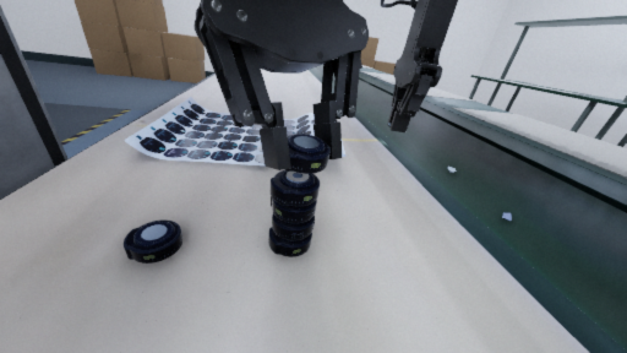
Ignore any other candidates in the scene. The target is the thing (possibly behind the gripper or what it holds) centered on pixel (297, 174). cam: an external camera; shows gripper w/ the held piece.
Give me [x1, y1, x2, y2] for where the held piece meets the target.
[250, 100, 380, 230]
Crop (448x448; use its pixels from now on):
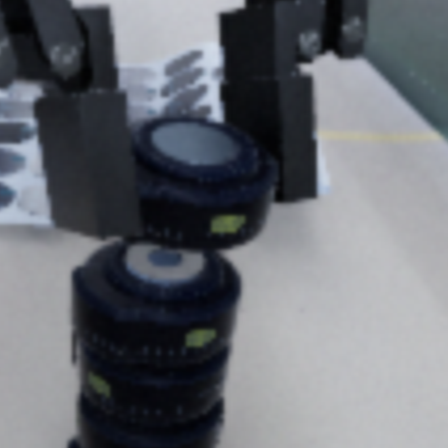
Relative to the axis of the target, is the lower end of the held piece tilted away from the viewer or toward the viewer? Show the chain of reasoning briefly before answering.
Lower end at x=179, y=205
10 mm back along its center line: x=187, y=154
If it were straight, that would be at x=185, y=151
The difference has a component of 2.0 px toward the viewer
At about 2.31 px/mm, that's 2.0 / 2.31 = 0.9 mm
Its top leans asin(0.9 / 10) = 5° that way, so its lower end points away from the viewer
Final answer: Away
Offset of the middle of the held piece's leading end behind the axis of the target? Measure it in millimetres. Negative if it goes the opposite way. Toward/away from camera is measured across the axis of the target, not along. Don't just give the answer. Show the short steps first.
Lower end at x=179, y=205, target at x=165, y=256
Gap along the axis ≈ 10.7 mm
Pushed straight on, it lands at x=173, y=259
Its miss has a component of 1.9 px toward the viewer
Scale that way ≈ 2.77 px/mm
Offset = 1.9 / 2.77 = 0.7 mm
Final answer: -0.7
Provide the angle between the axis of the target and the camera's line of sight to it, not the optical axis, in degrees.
60
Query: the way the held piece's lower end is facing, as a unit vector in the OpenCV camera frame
[-0.17, 0.81, 0.56]
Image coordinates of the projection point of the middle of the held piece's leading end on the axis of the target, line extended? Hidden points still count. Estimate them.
x=170, y=203
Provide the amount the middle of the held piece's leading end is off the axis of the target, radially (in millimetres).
1.7
